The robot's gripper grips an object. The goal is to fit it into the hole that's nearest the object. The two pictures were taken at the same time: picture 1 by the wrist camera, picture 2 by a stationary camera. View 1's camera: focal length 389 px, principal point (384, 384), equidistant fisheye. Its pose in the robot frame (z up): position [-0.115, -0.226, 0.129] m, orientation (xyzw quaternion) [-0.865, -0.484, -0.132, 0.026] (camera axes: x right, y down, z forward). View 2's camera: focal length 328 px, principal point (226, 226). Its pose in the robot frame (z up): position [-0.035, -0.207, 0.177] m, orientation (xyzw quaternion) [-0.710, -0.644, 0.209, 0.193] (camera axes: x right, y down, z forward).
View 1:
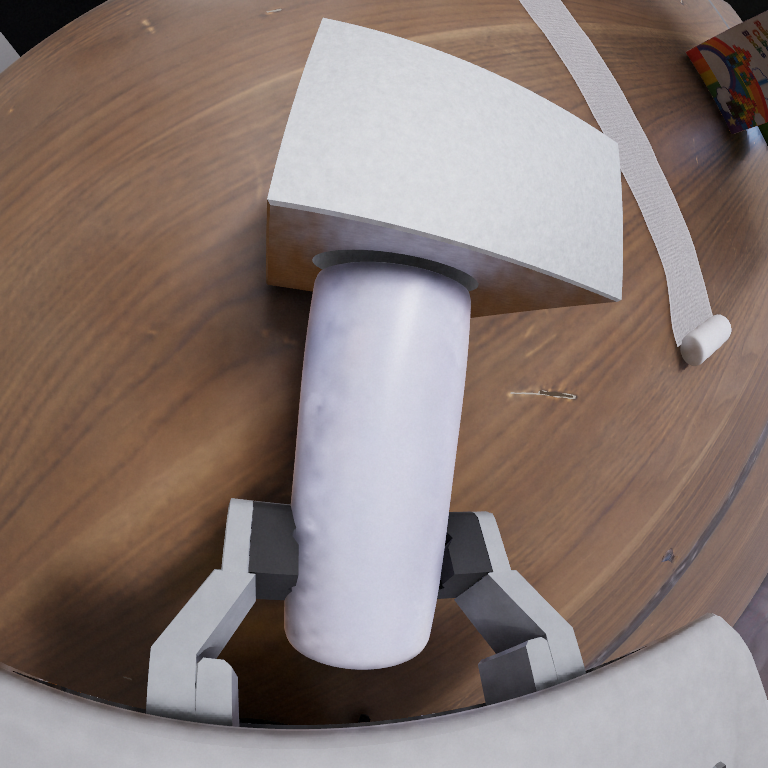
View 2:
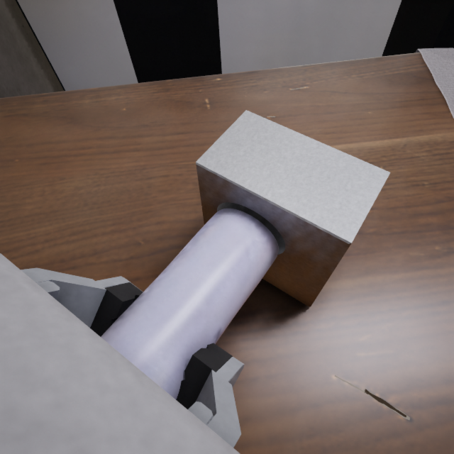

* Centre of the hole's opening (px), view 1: (396, 274)
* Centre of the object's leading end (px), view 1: (394, 285)
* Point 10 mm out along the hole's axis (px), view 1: (390, 317)
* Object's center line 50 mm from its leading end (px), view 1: (370, 511)
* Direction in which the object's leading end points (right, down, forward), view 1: [0.10, -0.99, 0.06]
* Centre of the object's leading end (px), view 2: (246, 233)
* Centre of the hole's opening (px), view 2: (249, 229)
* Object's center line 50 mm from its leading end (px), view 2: (178, 318)
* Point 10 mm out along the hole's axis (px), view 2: (238, 245)
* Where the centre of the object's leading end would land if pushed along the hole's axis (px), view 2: (249, 229)
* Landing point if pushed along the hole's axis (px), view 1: (396, 274)
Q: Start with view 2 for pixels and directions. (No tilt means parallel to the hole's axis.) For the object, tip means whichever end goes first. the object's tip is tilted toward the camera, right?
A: no
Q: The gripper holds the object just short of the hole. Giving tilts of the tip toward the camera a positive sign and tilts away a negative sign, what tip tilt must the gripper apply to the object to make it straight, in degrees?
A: +6.1°
